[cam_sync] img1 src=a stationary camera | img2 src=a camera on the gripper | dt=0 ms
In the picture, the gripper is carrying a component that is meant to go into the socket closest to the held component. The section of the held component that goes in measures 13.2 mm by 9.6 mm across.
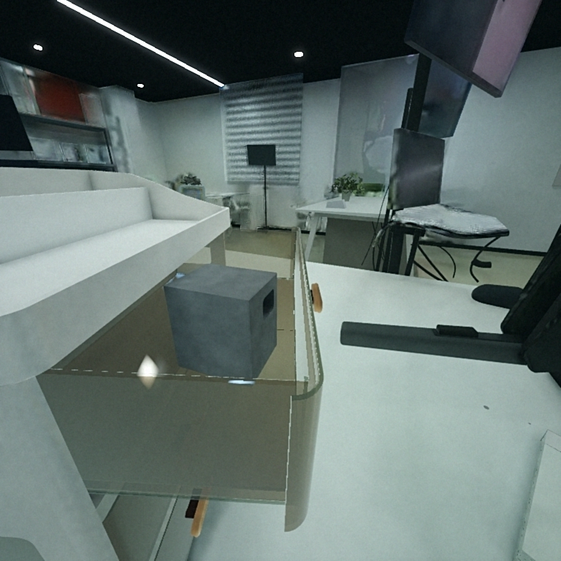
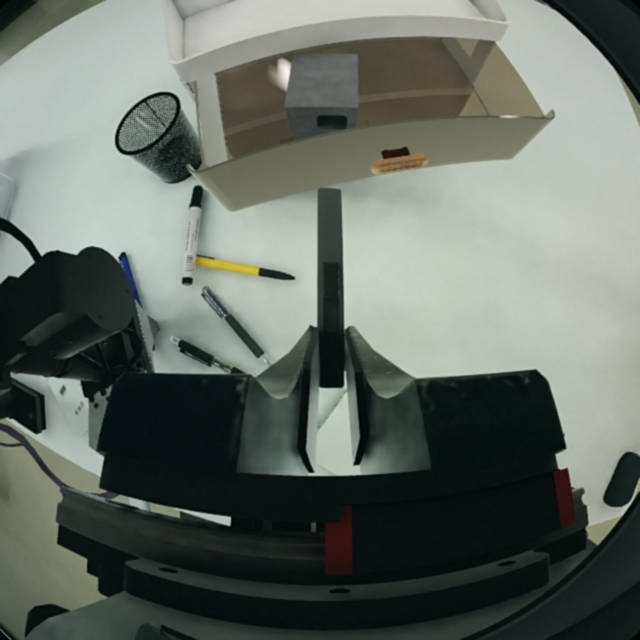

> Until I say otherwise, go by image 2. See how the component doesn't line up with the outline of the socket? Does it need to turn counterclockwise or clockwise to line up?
counterclockwise
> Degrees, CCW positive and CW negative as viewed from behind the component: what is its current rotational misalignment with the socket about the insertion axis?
-7°
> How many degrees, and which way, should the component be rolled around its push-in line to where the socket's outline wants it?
7° counterclockwise.
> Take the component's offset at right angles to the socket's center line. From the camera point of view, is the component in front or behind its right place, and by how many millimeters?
Behind, 9.5 mm
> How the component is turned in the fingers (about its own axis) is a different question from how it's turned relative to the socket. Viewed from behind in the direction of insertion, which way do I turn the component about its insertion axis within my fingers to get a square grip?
Anticlockwise
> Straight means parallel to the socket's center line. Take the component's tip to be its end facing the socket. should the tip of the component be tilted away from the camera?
no
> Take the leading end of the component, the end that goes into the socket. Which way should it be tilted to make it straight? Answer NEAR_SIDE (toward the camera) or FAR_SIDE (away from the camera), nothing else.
NEAR_SIDE
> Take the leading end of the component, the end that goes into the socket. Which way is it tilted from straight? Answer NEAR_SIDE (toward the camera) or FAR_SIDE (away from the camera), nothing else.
FAR_SIDE
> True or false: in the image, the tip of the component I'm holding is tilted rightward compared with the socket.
False
